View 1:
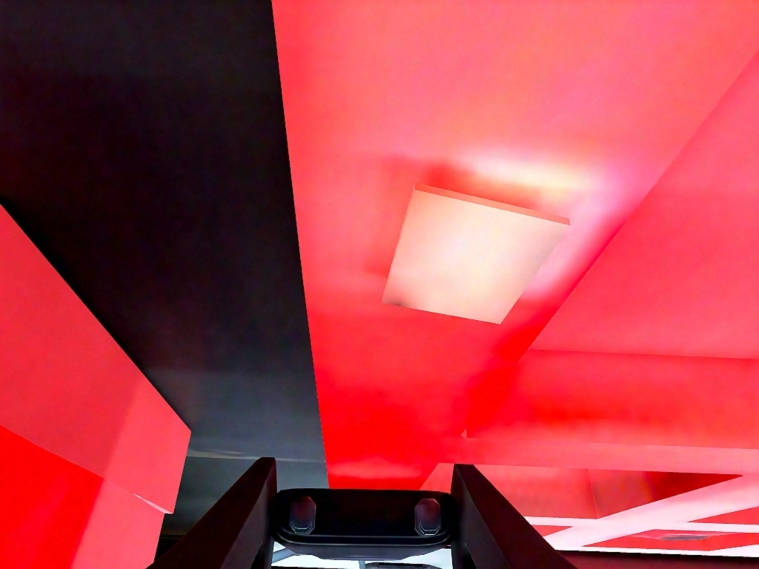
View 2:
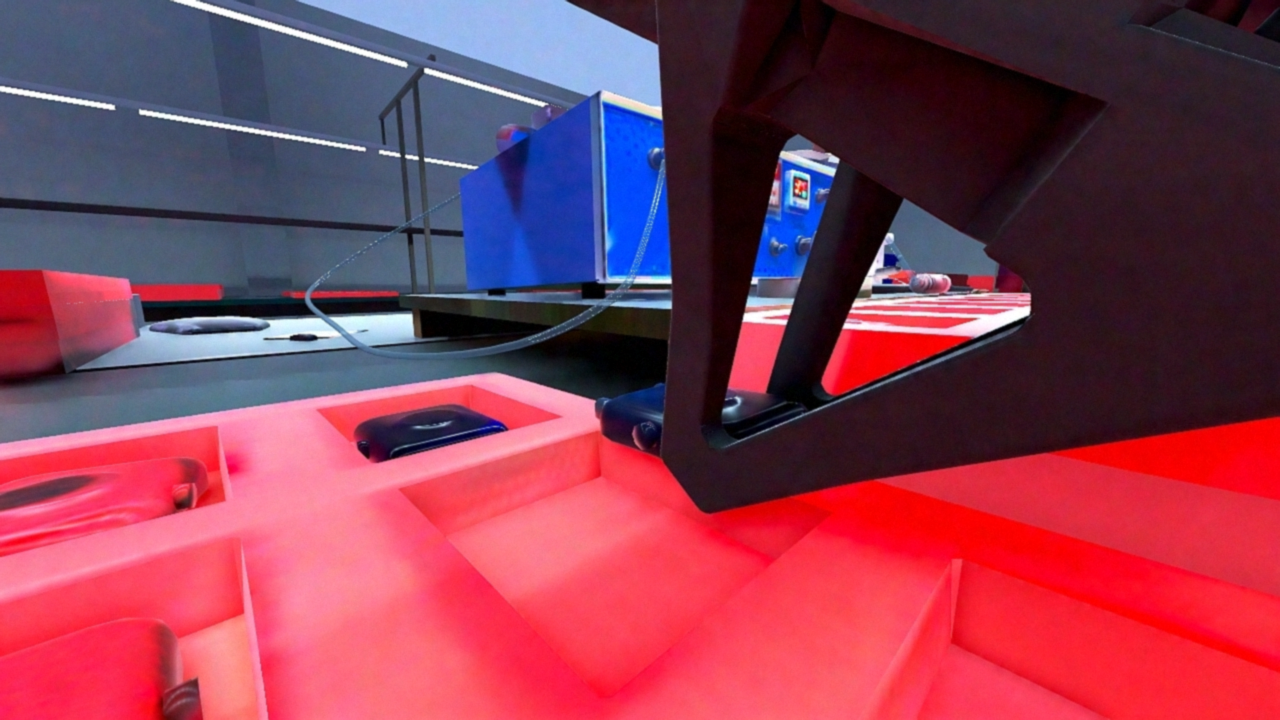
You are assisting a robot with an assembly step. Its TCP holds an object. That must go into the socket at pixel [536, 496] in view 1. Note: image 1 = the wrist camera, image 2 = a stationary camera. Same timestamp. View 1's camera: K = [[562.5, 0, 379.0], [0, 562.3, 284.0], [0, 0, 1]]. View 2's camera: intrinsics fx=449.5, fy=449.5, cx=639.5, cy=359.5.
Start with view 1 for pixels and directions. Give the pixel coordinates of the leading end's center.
[362, 502]

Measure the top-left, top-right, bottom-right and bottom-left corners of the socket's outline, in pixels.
[436, 460], [748, 472], [597, 519], [403, 512]

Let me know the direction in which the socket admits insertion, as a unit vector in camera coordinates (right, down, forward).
[0.03, -0.87, 0.49]

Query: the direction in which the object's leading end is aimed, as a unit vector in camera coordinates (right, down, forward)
[0.01, -0.88, 0.47]

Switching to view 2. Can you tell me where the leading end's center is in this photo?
[701, 436]

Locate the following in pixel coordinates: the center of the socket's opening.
[601, 500]

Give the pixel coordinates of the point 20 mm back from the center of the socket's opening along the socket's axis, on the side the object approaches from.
[599, 388]

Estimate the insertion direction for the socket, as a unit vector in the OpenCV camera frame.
[0.01, 0.99, 0.17]

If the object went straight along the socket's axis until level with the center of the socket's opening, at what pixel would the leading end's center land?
[701, 443]

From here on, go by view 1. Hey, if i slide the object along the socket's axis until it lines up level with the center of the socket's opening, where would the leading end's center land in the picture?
[363, 494]

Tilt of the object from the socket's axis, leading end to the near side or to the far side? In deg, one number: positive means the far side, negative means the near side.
-1

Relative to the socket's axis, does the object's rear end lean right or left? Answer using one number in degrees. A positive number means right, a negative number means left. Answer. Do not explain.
1

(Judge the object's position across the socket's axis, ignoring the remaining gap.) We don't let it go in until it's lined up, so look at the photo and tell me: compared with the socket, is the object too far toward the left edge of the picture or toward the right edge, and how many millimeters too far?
Toward the left edge, 35.2 mm

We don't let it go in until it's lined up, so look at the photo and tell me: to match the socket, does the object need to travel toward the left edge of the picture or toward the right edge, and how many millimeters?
Toward the right edge, 35.2 mm

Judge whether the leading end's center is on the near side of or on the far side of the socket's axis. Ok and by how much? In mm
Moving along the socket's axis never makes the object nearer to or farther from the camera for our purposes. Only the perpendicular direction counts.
0.3 mm to the far side

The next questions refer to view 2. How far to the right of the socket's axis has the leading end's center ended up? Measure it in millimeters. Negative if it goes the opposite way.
19.8

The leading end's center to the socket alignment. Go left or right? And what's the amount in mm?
19.8 mm left
